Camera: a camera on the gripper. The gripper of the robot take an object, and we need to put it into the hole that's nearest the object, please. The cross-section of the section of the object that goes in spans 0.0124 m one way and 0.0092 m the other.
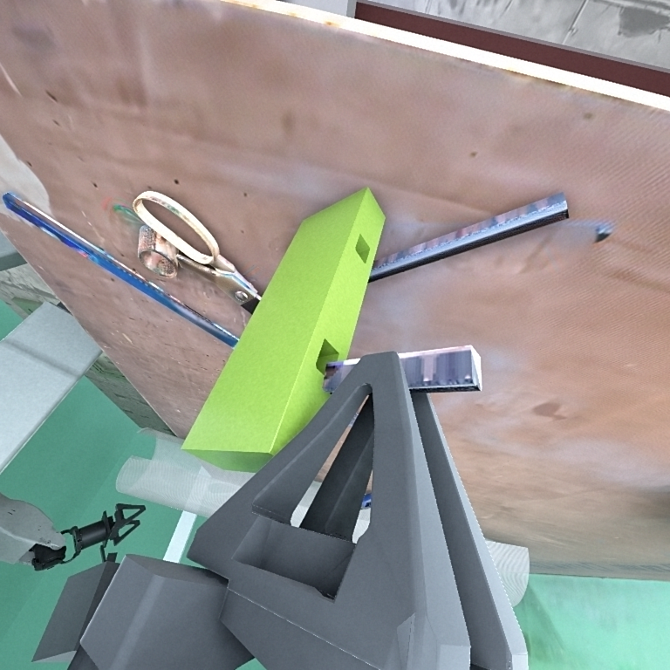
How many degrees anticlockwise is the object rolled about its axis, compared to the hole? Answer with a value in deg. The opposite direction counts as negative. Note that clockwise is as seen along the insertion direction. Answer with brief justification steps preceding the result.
Across its leading end, its midline runs from (328, 394) to (333, 367)
Matched to the hole, that would run from (327, 392) to (334, 368)
So it's rolled about 12° anticlockwise
=> 12
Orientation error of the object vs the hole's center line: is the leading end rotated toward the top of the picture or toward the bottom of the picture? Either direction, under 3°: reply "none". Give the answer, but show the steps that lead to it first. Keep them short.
Leading end at (331, 380)
50 mm back along its center line: (453, 367)
If it were straight, that would be at (454, 364)
The difference has a component of 2.5 px toward the bottom of the picture
At about 3.17 px/mm, that's 2.5 / 3.17 = 0.8 mm
Its rear end leans asin(0.8 / 50) = 1° that way, so its leading end points toward the top of the picture
=> none
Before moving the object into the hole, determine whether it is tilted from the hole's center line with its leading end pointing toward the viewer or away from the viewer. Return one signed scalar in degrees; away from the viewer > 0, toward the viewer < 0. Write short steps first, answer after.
If it were straight, the object would be seen about 53° from end-on
It's seen about 51° from end-on
Its rear end leans 53 - 51 = 2° toward the viewer, so its leading end points away from the viewer
=> 2
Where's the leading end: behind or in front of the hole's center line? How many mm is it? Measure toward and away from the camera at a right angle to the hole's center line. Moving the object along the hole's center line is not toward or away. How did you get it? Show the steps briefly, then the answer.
Leading end at (331, 380), hole at (327, 359)
Gap along the axis ≈ 0.7 mm
Pushed straight in, it lands at (329, 380)
Its miss has a component of 1.0 px toward the viewer
Scale that way ≈ 1.47 px/mm
Offset = 1.0 / 1.47 = 0.7 mm
=> in front, 0.7 mm
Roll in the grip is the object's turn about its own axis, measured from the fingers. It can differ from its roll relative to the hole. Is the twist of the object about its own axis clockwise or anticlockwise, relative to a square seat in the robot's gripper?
anticlockwise
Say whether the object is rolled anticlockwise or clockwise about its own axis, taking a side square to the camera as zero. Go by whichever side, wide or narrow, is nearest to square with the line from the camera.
clockwise
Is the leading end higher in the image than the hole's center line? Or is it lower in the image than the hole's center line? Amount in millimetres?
lower, 8.6 mm
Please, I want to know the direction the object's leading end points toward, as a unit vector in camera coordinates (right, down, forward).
[-0.78, 0.17, 0.60]
